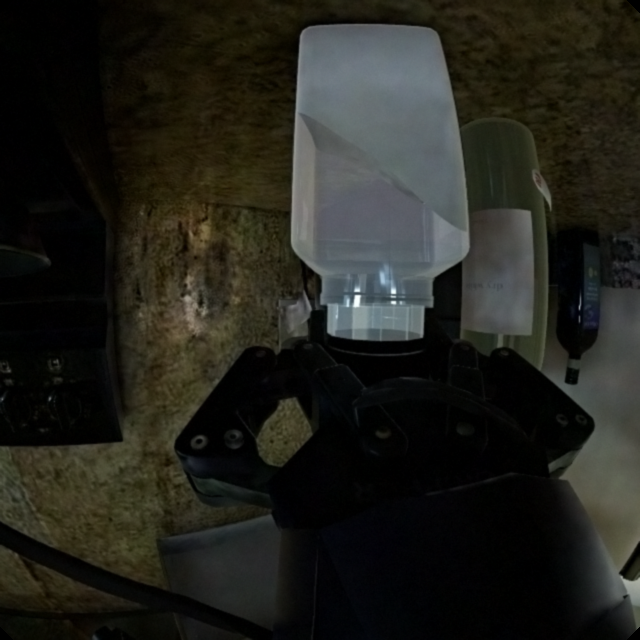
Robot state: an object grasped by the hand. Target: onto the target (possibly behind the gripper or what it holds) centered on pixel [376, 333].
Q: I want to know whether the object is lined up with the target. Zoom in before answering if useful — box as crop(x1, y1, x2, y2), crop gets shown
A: crop(300, 280, 460, 440)
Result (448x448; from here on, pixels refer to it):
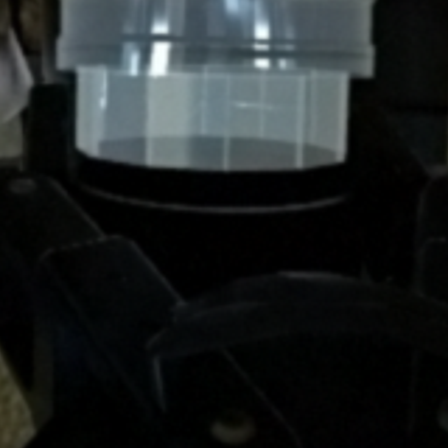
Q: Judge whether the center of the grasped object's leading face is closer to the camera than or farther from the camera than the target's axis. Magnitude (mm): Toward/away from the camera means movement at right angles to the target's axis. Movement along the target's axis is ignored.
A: Can't tell exactly from this view: probably between 14.0 mm closer and 3.0 mm farther. I'd look again from closer, or from another side.
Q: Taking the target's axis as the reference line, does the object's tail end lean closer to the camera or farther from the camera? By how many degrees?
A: farther, 2.9 deg
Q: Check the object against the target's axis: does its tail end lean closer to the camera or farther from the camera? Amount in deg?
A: farther, 2.9 deg
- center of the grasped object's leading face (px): (216, 174)
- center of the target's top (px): (212, 150)
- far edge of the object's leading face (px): (216, 147)
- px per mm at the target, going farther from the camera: 0.7
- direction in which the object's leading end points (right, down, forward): [0.00, -0.99, -0.14]
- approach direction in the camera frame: [0.01, -1.00, -0.09]
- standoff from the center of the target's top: 4.4 mm
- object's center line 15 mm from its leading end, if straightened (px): (212, 254)
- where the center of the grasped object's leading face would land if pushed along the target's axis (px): (217, 150)
